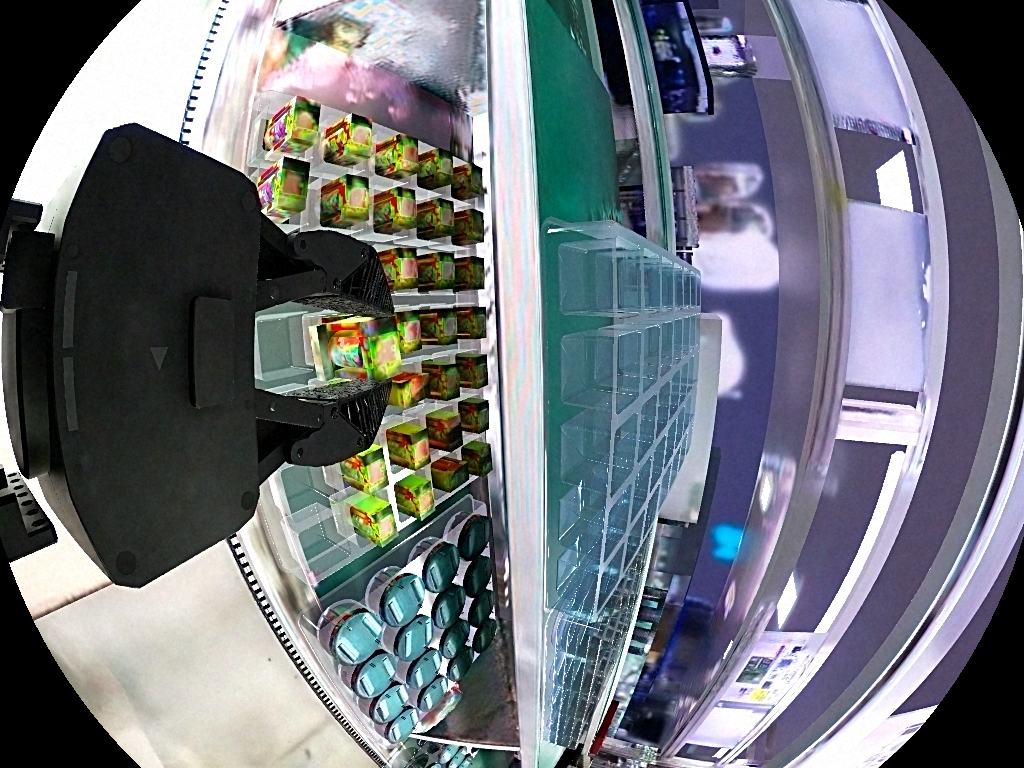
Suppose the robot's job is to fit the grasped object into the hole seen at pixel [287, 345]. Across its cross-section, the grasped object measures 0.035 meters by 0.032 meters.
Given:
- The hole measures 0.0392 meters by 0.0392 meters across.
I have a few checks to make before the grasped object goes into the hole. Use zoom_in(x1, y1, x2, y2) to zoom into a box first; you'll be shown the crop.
zoom_in(190, 260, 390, 460)
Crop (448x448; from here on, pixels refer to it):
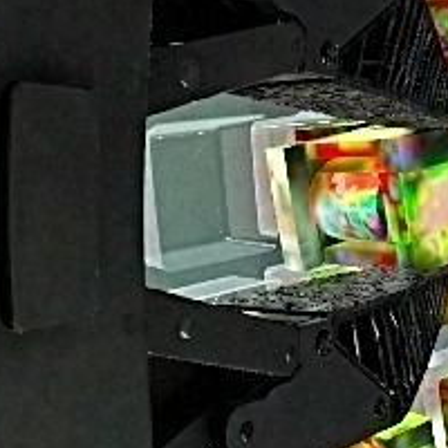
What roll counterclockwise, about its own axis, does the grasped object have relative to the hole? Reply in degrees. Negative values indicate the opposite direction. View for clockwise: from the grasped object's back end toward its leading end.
5
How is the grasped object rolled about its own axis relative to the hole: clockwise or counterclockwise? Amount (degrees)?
Counterclockwise, 5 deg
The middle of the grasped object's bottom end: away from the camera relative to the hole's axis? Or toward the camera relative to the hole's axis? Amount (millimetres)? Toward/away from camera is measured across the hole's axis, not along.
Away, 22.1 mm
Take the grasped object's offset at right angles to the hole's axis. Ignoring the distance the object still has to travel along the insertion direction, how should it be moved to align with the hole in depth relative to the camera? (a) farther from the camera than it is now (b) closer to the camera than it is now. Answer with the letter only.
b
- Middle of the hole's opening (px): [217, 191]
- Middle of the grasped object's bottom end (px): [318, 194]
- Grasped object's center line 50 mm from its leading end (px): [432, 198]
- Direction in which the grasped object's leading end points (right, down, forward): [-0.88, -0.08, 0.48]
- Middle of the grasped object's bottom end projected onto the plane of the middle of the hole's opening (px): [281, 194]
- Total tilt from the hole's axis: 0 deg
